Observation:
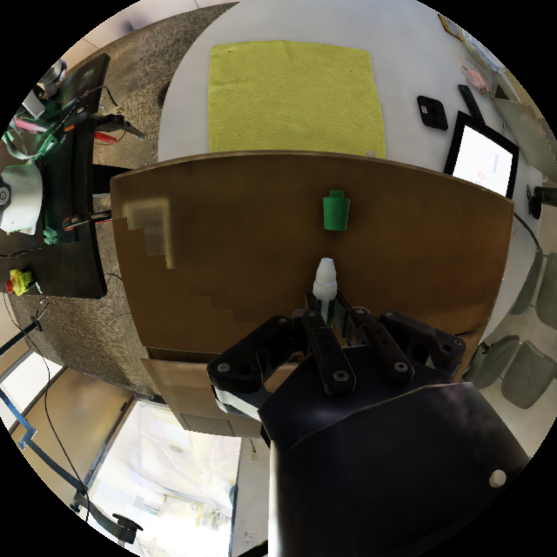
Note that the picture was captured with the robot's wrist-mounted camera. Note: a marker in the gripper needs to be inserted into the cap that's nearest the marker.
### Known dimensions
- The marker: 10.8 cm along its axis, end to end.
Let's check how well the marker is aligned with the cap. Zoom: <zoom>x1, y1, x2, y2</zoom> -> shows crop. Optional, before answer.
<zoom>260, 190, 380, 310</zoom>
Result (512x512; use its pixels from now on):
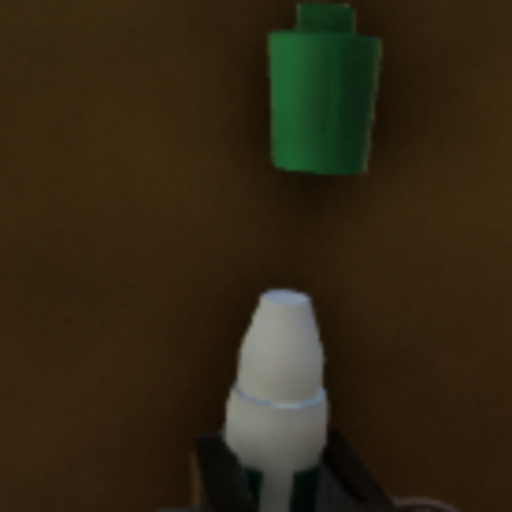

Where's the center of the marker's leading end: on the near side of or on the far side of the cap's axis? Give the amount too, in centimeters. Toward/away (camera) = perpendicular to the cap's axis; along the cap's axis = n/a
Hard to tell from this view: probably between 3.00 cm to the near side and 0.40 cm to the near side. A closer look or another angle would help.

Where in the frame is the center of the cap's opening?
(319, 167)

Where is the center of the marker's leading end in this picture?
(285, 297)

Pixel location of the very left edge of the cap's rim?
(277, 164)

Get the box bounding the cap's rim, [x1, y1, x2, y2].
[277, 162, 361, 173]

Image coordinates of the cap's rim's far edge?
(319, 163)

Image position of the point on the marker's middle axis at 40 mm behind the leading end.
(268, 507)

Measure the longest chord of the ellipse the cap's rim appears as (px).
84 px

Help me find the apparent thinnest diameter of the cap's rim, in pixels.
9 px

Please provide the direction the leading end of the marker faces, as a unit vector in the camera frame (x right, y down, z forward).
[0.00, -0.93, -0.36]

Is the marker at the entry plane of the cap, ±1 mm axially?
no

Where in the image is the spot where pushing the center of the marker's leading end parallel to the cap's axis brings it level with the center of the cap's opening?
(293, 171)

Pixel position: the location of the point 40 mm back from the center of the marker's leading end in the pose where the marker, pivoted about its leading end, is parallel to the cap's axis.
(266, 510)

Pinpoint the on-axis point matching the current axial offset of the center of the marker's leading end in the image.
(311, 286)
